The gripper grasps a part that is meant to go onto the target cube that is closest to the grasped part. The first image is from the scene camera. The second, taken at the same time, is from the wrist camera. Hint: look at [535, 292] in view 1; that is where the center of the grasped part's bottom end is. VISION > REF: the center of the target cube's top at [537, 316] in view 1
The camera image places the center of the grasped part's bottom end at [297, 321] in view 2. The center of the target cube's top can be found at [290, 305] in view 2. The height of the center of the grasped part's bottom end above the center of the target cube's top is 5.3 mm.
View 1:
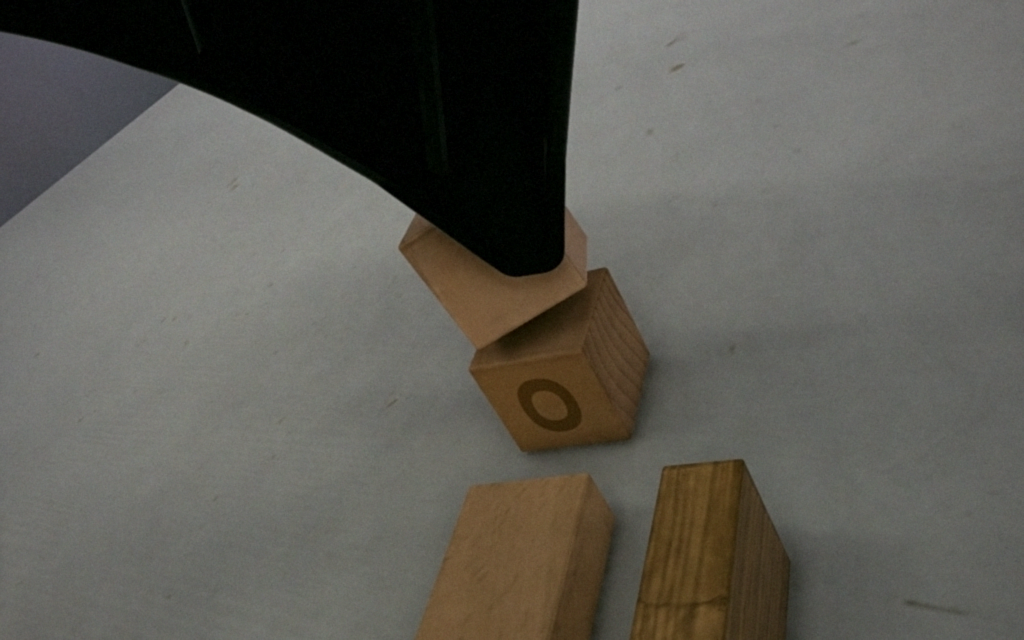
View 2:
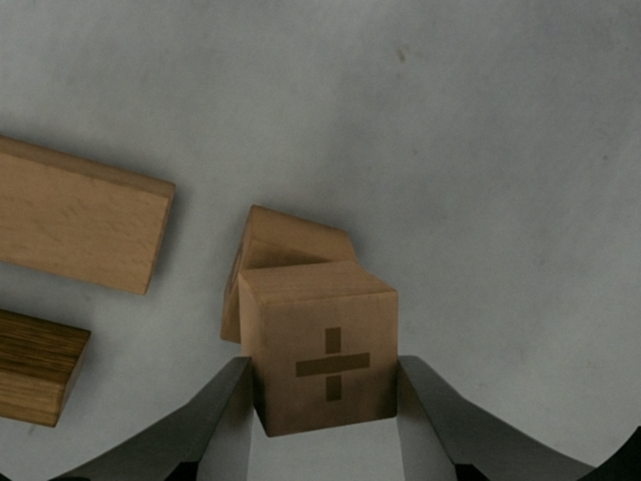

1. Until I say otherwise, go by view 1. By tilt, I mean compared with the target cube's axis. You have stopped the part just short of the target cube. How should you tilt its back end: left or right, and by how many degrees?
Right, 6°
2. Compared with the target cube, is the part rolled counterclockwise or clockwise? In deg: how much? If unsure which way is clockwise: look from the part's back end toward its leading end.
18° counterclockwise
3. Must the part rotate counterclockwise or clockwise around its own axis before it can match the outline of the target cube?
clockwise
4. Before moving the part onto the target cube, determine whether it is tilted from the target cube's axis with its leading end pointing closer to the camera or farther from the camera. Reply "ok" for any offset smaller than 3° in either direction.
closer
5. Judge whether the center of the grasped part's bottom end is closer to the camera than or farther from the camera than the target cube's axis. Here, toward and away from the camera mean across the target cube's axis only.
farther
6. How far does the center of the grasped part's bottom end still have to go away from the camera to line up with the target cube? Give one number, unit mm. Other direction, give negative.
-1
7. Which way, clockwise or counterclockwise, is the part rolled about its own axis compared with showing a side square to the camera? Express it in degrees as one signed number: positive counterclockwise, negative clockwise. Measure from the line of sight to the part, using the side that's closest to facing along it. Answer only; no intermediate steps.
-16
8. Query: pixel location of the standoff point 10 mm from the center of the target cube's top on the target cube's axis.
[519, 284]
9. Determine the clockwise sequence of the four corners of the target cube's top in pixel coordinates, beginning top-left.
[500, 287], [608, 264], [582, 350], [465, 370]
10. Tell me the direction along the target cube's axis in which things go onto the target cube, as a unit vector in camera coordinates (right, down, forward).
[0.43, 0.73, 0.52]
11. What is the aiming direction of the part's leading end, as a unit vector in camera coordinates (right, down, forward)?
[0.57, 0.76, 0.31]
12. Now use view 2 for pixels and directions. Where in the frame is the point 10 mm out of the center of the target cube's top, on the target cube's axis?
[292, 323]
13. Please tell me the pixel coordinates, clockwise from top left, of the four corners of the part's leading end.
[237, 269], [352, 259], [353, 368], [242, 383]
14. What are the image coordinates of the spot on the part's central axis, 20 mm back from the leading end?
[320, 348]
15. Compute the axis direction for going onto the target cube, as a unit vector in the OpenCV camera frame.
[-0.10, -0.36, 0.93]
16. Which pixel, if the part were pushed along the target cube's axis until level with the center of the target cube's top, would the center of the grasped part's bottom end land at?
[296, 311]
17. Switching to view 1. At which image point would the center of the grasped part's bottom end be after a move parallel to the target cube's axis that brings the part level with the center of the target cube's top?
[544, 309]
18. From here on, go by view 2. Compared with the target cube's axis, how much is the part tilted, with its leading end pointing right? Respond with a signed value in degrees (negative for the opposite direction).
-12
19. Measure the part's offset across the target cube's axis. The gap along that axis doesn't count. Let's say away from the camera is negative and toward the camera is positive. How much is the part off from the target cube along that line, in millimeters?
-2 mm
